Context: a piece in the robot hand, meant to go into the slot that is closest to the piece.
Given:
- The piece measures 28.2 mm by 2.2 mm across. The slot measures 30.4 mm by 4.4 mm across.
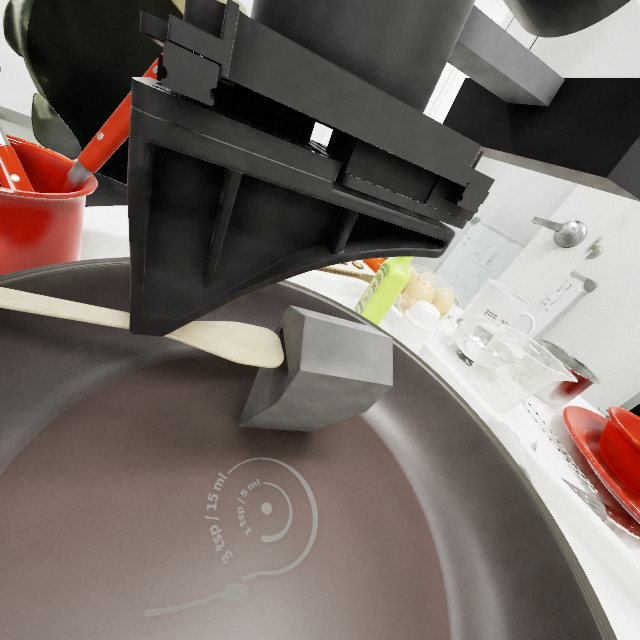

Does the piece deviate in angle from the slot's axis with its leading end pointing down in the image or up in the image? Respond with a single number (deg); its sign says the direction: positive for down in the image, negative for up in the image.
-1

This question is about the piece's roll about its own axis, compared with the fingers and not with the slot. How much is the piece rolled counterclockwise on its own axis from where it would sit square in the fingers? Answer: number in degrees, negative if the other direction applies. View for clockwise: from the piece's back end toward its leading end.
-1

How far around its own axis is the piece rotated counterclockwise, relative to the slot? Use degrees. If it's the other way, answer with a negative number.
7

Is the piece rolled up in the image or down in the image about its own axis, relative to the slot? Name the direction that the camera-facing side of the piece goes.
Up

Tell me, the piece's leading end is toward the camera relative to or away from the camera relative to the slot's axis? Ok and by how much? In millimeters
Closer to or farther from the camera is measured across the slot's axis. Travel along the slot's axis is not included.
Away, 1 mm

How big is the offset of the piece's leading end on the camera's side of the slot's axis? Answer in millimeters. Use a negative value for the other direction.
-1
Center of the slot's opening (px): (283, 350)
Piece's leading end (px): (281, 349)
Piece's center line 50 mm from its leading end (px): (173, 329)
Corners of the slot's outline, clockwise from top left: (282, 326), (288, 372), (285, 378), (279, 332)
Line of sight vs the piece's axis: 69°
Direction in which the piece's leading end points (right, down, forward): [0.87, 0.21, 0.44]
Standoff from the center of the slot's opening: 1 mm
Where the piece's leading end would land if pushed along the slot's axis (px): (283, 349)
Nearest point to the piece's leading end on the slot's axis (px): (282, 350)
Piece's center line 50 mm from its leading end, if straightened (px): (174, 328)
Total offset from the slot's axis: 1 mm
